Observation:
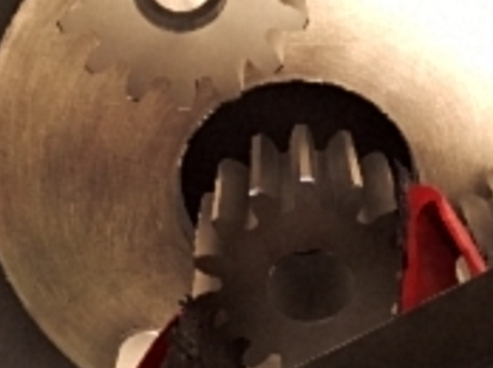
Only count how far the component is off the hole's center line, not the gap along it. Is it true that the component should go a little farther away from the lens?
No
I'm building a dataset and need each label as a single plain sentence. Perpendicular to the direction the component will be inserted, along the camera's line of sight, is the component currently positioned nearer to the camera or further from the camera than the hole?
It is positioned further from the camera.
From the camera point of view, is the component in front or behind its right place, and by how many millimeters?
Behind, 2.5 mm
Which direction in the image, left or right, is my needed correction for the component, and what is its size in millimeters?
Left, 1.2 mm
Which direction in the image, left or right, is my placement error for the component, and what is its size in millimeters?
Right, 1.2 mm
